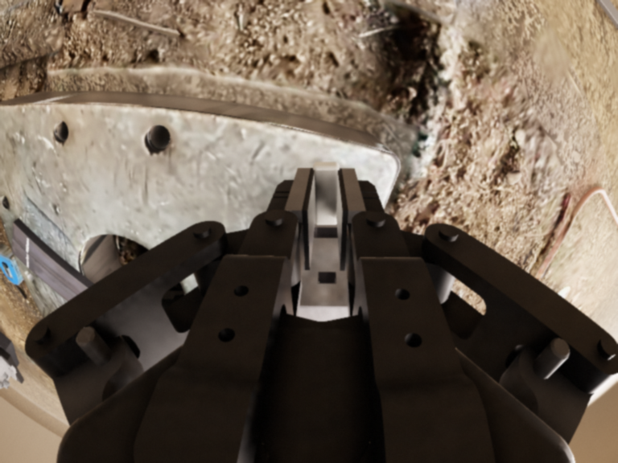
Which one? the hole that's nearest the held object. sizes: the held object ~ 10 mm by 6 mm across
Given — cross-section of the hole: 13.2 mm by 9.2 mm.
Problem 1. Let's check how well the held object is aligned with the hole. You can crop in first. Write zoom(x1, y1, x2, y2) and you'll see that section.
zoom(230, 150, 400, 320)
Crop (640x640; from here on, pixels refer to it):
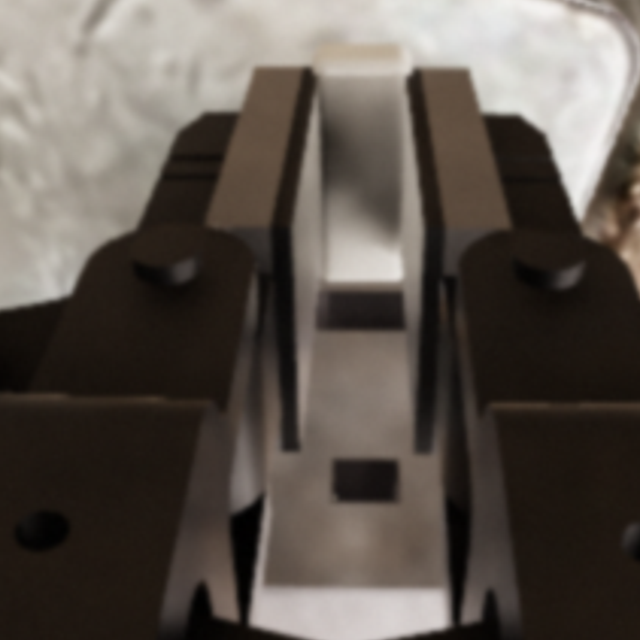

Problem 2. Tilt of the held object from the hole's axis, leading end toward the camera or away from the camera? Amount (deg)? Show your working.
If it were straight, the held object would be seen about 60° from end-on
It's seen about 52° from end-on
Its back end leans 60 - 52 = 8° toward the camera, so its leading end points away from the camera
Answer: 8° away

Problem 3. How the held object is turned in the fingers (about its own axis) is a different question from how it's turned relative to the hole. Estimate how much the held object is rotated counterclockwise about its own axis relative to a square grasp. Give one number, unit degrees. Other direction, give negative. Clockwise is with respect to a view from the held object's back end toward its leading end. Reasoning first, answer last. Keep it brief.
Across its leading end, its midline runs from (319, 270) to (405, 270)
Square in the fingers, that would run from (319, 270) to (405, 271)
So it's rolled about 0°
Answer: 0

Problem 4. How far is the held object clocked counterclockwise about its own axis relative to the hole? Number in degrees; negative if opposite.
-1

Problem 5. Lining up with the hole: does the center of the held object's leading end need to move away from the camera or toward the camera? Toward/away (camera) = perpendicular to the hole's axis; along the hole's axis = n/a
Away
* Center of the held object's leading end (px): (362, 270)
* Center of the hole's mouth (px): (365, 310)
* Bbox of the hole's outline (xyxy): [312, 291, 418, 330]
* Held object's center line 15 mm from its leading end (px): (362, 160)
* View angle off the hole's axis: 58°

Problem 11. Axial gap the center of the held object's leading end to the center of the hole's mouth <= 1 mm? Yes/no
No
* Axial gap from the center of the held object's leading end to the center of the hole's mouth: 11.0 mm
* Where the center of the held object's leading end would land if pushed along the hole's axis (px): (361, 349)
